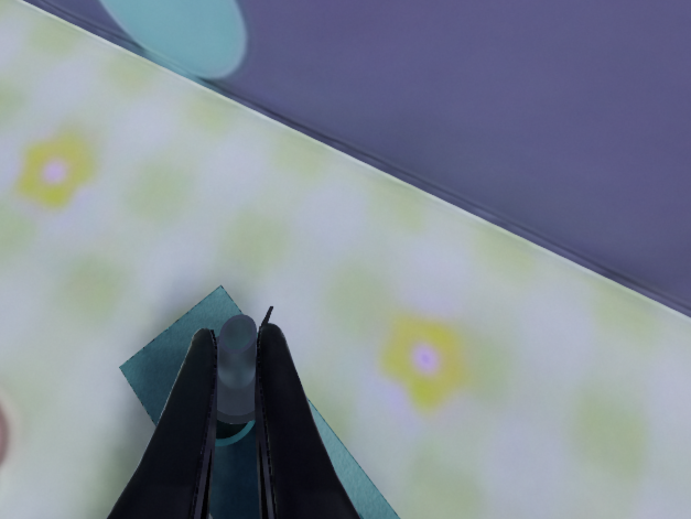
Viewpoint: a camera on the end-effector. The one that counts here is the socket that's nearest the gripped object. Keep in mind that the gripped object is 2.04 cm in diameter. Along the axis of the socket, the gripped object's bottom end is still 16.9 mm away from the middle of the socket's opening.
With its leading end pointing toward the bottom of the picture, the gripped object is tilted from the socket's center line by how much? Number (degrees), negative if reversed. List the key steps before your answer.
Leading end at (236, 376)
30 mm back along its center line: (237, 352)
If it were straight, that would be at (239, 368)
The difference has a component of 16.1 px toward the top of the picture
At about 5.7 px/mm, that's 16.1 / 5.7 = 2.8 mm
Its back end leans asin(2.8 / 30) = 5° that way, so its leading end points toward the bottom of the picture
Answer: 5
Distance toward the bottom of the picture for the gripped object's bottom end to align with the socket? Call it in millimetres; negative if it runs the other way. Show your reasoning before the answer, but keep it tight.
Leading end at (236, 376), socket at (218, 395)
Gap along the axis ≈ 16.9 mm
Pushed straight in, it lands at (235, 379)
Its miss has a component of 16.7 px toward the top of the picture
Scale that way ≈ 4.09 px/mm
Offset = 16.7 / 4.09 = 4.1 mm
Answer: 4.1
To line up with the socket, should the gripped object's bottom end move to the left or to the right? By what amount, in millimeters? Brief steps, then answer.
Leading end at (236, 376), socket at (218, 395)
Gap along the axis ≈ 16.9 mm
Pushed straight in, it lands at (235, 379)
Its miss has a component of 16.0 px to the right
Scale that way ≈ 3.63 px/mm
Offset = 16.0 / 3.63 = 4.4 mm
Answer: Left, 4.4 mm
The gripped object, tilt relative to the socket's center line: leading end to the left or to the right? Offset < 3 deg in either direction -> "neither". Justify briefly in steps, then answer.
Leading end at (236, 376)
30 mm back along its center line: (237, 352)
If it were straight, that would be at (239, 368)
The difference has a component of 2.5 px to the left
At about 5.18 px/mm, that's 2.5 / 5.18 = 0.5 mm
Its back end leans asin(0.5 / 30) = 1° that way, so its leading end points to the right
Answer: neither
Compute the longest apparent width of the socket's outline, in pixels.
97 px
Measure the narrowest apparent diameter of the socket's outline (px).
85 px
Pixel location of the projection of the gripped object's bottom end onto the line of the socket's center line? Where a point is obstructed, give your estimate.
(218, 394)
